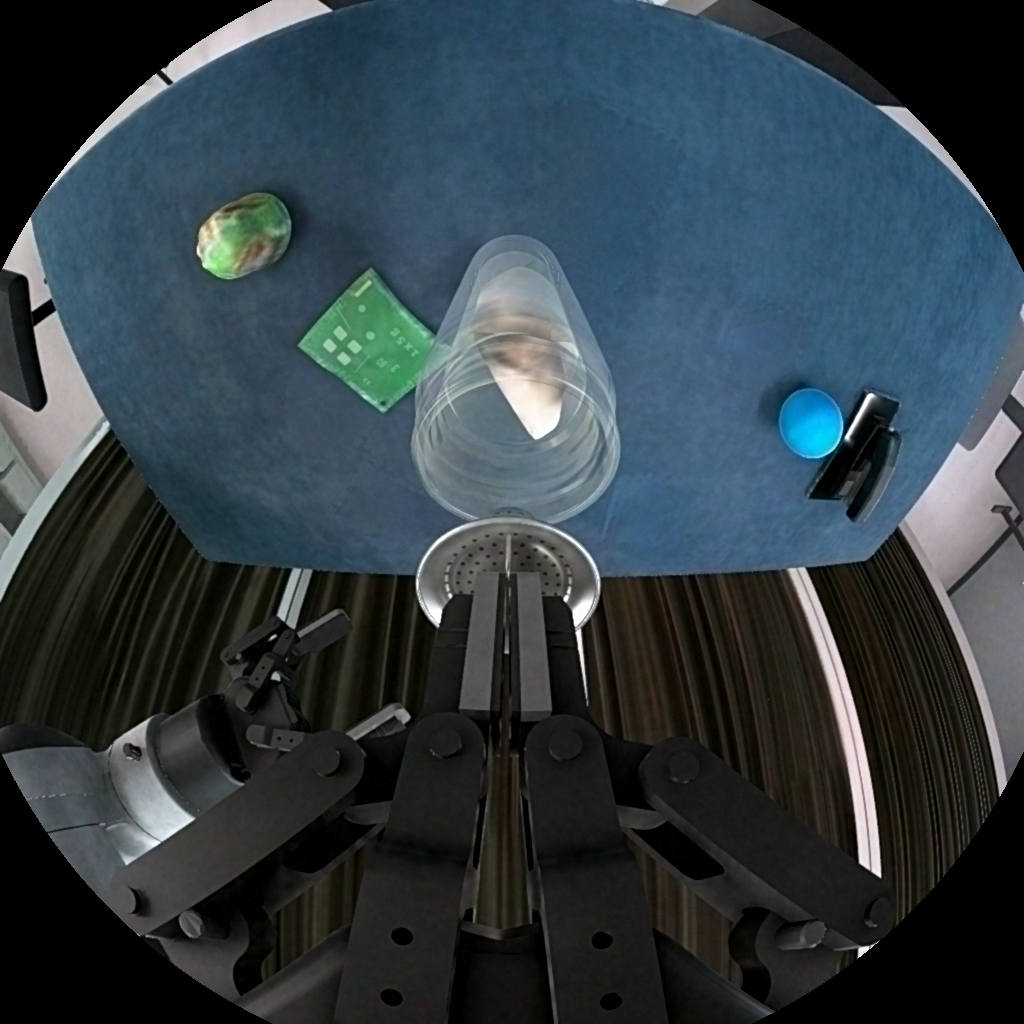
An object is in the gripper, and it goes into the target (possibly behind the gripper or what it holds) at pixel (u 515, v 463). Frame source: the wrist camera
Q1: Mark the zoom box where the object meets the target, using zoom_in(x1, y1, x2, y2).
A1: zoom_in(320, 290, 690, 660)
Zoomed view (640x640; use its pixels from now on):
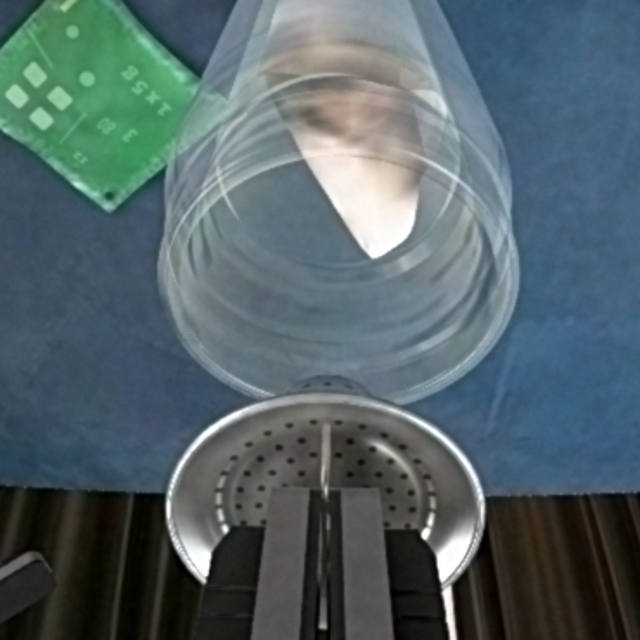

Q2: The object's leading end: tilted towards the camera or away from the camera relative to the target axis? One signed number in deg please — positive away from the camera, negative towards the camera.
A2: +17

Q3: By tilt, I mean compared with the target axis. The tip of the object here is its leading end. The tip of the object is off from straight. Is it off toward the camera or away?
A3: away

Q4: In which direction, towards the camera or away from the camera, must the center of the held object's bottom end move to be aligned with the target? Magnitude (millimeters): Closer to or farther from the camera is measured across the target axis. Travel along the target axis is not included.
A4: Towards, 25.9 mm

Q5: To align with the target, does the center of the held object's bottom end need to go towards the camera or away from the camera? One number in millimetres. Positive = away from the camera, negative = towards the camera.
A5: -25.9

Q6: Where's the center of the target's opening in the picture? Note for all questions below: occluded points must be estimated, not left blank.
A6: (338, 300)

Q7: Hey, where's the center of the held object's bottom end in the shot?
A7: (327, 423)

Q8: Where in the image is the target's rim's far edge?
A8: (337, 405)

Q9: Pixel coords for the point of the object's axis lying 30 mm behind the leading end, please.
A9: (324, 544)

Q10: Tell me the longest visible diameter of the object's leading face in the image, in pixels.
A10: 120 px

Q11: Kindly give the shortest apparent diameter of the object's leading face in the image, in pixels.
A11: 98 px

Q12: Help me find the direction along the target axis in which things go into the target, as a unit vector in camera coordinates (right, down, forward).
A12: [0.00, -0.74, 0.67]

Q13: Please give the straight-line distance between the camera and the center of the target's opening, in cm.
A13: 10.2 cm

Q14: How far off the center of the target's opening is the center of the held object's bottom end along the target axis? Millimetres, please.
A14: 3.0 mm

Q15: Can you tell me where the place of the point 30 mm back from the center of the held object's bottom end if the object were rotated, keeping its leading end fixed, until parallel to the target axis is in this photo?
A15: (326, 579)

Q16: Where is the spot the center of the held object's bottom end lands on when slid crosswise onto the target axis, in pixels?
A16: (338, 314)

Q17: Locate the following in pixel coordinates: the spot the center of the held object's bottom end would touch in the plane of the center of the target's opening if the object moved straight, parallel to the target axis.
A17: (328, 410)
